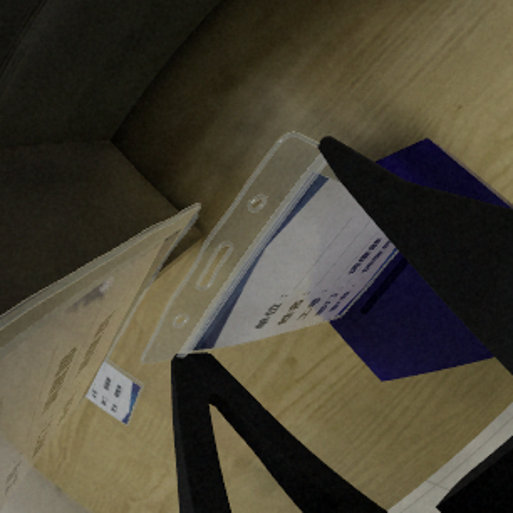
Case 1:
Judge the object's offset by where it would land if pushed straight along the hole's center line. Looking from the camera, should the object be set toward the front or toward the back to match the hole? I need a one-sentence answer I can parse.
It should be set toward the back.
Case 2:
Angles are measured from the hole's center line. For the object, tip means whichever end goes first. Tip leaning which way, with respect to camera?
Away from the camera.
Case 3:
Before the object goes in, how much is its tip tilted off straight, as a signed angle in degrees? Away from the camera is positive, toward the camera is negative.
+7.0°
